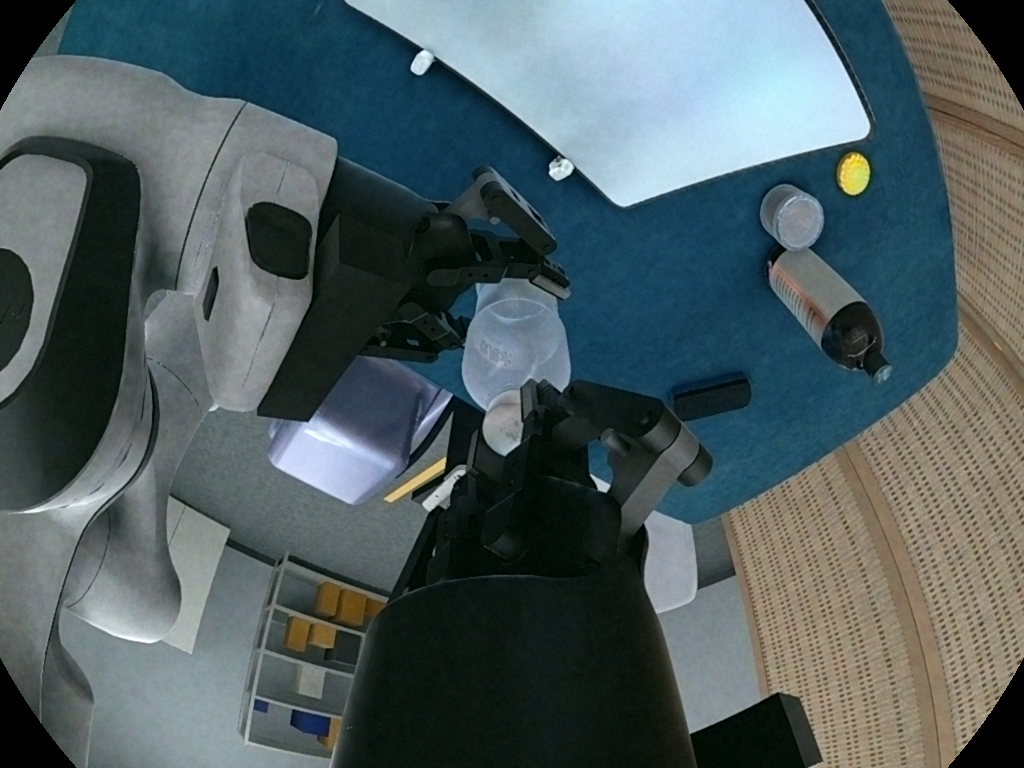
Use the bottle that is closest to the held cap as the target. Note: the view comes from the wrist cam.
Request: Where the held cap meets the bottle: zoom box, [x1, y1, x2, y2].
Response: [460, 360, 580, 480]
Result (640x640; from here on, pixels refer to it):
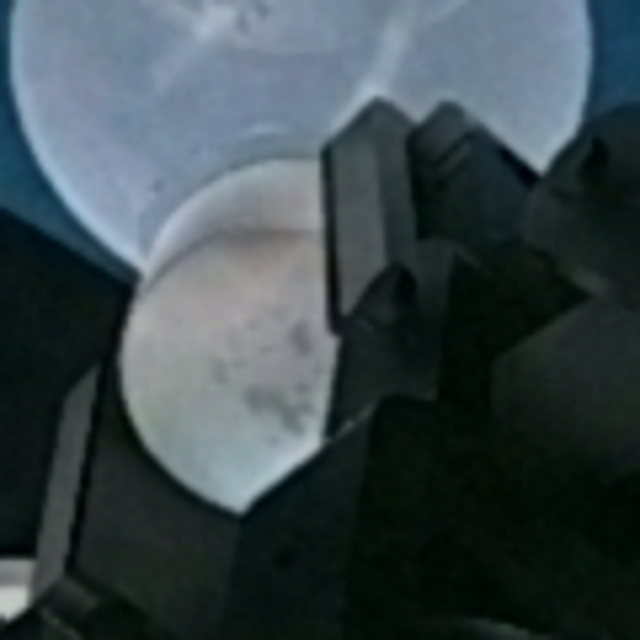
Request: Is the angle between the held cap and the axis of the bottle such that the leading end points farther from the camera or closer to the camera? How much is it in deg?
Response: 22.2° farther
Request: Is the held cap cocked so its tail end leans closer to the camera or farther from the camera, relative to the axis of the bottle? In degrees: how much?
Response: 22.2° closer
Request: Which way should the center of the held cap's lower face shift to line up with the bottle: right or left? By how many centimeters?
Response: 0.02 cm left
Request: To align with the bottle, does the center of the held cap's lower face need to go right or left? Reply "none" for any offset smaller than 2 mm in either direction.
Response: none
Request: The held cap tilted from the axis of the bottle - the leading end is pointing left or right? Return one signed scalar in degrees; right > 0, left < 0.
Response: 3.7
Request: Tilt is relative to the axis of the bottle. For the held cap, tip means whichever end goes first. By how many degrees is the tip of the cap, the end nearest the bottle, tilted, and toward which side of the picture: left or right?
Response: 3.7° to the right
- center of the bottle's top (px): (298, 246)
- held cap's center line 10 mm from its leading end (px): (291, 355)
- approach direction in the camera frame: [0.02, -0.69, 0.73]
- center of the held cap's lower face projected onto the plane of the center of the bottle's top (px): (300, 246)
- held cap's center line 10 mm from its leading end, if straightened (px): (298, 388)
